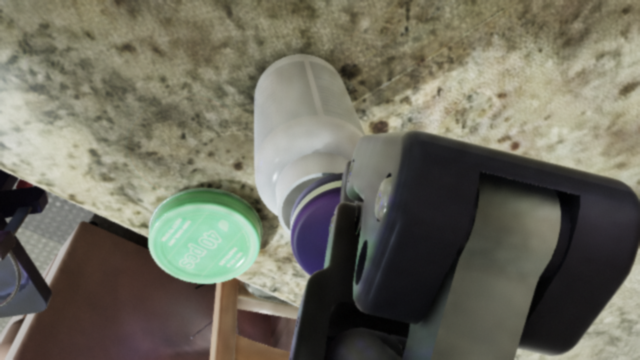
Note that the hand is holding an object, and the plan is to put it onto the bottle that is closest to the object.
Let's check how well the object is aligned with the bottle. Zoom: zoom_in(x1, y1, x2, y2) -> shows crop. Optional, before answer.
zoom_in(240, 140, 450, 350)
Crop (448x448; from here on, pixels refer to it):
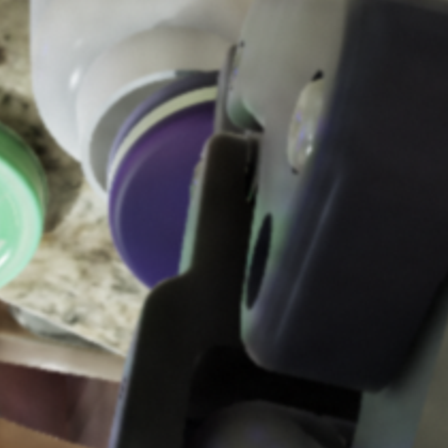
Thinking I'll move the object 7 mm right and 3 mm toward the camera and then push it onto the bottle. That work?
No. That move goes the wrong way. Tilt the object's rear end 8° away from the camera, pivoting on its leading end. Shift the object 7 mm left and 3 mm toward the camera. Then slide it straight on.
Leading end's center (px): (223, 171)
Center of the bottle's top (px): (177, 150)
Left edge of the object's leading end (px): (110, 195)
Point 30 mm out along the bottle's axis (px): (201, 273)
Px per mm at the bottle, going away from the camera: 4.4
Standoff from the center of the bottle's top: 5 mm
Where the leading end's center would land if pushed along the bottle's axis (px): (218, 153)
